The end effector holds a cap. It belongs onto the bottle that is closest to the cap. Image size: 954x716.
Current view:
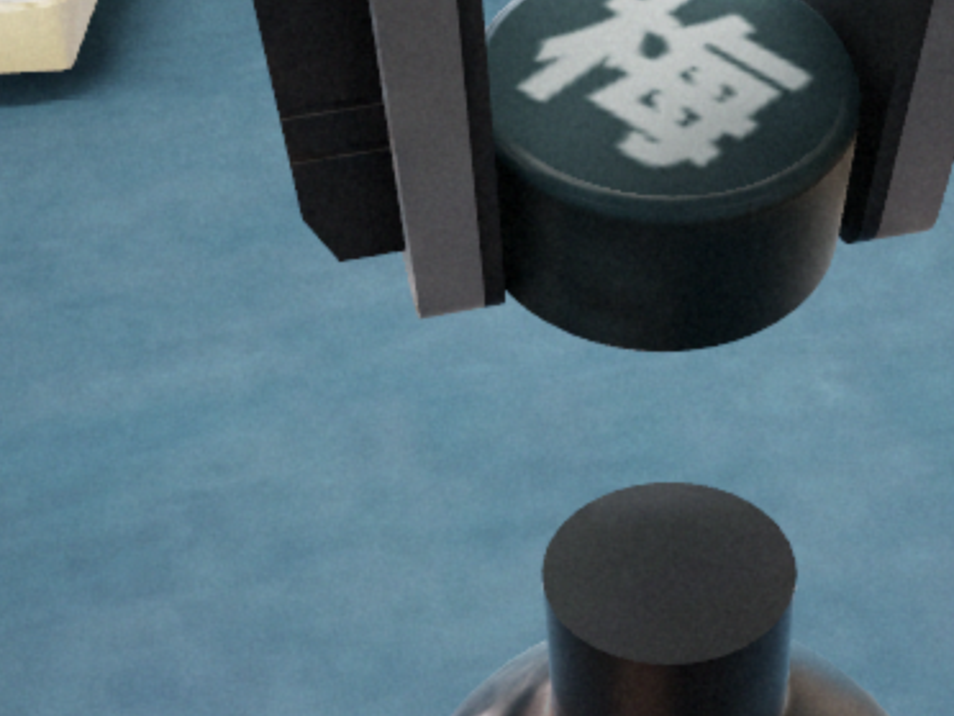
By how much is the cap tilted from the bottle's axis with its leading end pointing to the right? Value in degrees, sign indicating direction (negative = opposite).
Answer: -2
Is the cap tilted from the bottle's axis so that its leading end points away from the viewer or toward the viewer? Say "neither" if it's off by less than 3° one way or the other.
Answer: Away
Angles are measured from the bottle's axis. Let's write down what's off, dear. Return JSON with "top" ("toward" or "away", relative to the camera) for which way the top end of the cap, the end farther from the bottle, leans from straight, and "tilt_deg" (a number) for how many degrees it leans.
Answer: {"top": "toward", "tilt_deg": 11}
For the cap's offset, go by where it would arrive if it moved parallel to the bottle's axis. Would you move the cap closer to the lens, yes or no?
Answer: Yes
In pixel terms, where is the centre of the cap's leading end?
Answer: [657, 217]
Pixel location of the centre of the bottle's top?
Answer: [669, 567]
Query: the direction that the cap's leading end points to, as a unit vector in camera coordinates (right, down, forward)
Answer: [-0.05, 0.59, 0.80]
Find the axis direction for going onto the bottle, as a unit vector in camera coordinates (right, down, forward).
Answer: [0.00, 0.74, 0.67]
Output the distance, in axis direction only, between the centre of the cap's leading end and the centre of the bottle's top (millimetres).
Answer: 35.0 mm
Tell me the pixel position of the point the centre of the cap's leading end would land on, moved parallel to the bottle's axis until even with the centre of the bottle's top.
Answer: [660, 524]
